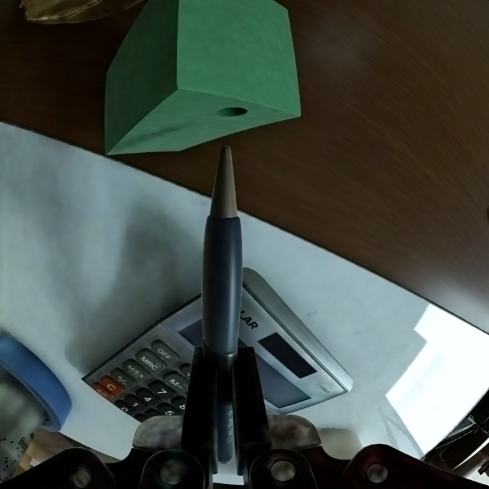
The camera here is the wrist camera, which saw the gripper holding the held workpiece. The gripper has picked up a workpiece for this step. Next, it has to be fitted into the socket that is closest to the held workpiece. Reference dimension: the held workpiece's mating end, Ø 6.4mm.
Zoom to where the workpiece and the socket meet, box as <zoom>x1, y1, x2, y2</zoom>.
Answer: <zoom>130, 80, 330, 280</zoom>
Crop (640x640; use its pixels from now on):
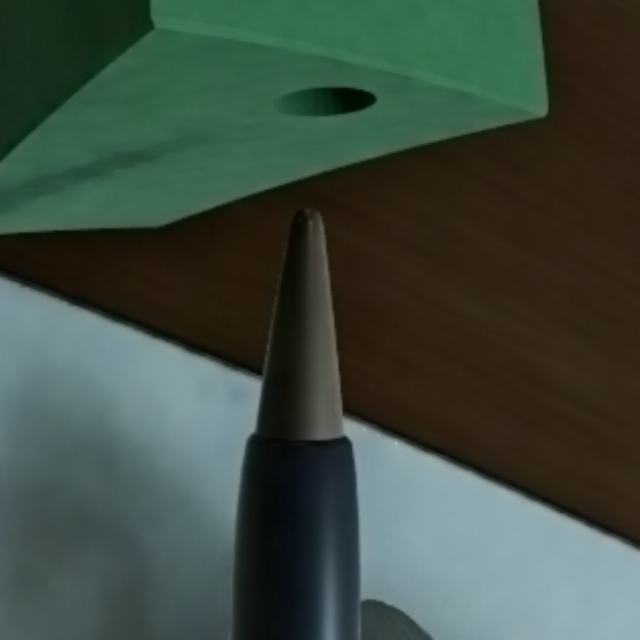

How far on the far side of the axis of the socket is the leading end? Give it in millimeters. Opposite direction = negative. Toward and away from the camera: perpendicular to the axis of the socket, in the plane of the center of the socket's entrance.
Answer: 2.5

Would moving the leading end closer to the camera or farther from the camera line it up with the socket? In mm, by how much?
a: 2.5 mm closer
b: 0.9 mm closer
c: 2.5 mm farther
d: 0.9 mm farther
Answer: a

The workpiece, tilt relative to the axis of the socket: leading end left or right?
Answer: right

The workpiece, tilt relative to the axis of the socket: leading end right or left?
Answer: right

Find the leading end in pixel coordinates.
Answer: (307, 208)

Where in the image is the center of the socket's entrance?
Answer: (324, 102)

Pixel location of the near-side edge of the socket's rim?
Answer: (324, 87)

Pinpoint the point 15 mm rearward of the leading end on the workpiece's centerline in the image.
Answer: (297, 412)

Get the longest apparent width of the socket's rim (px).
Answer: 105

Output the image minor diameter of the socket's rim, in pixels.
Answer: 29

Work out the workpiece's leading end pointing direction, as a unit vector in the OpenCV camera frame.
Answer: [0.06, -0.96, -0.26]

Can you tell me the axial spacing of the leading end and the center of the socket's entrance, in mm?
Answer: 7.3

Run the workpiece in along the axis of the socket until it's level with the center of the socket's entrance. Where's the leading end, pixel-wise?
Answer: (302, 113)

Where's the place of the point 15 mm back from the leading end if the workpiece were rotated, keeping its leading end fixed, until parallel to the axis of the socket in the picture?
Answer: (320, 412)
